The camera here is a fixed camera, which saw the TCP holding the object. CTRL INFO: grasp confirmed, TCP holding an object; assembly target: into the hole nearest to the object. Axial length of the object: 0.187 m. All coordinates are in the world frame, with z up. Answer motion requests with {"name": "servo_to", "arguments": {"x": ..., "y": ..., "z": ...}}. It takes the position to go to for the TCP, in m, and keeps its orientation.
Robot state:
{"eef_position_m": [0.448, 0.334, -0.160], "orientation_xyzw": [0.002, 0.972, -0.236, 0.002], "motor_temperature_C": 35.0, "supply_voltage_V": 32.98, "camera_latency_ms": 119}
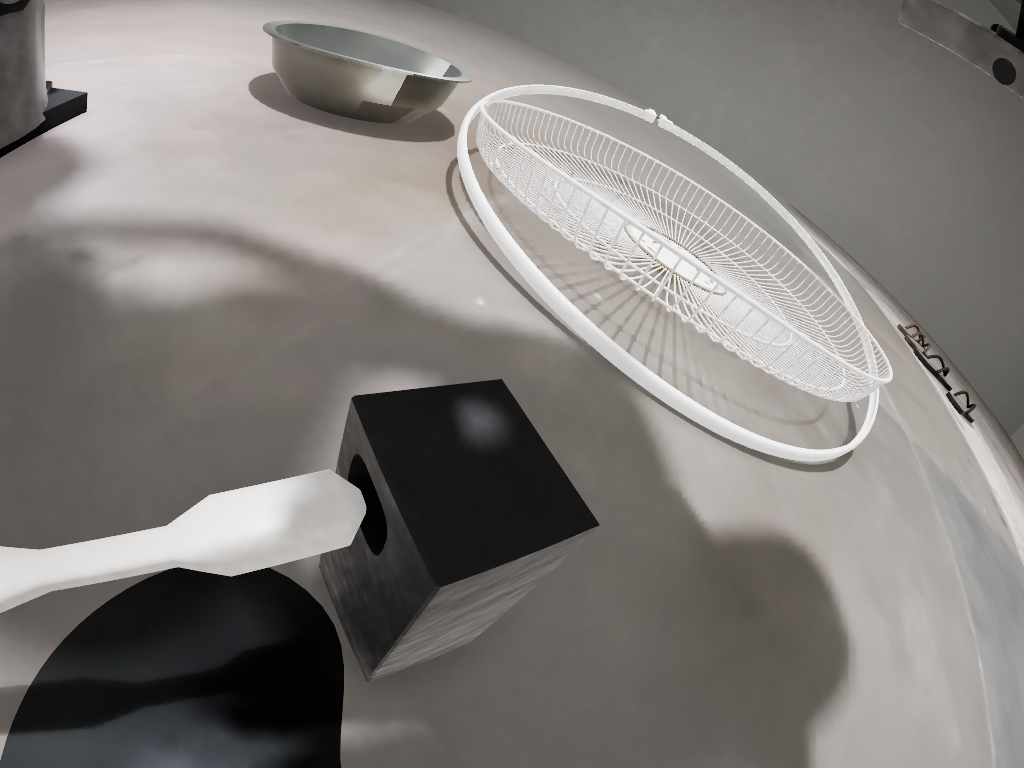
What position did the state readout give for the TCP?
[0.448, 0.334, -0.160]

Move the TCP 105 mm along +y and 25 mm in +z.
{"name": "servo_to", "arguments": {"x": 0.448, "y": 0.439, "z": -0.135}}
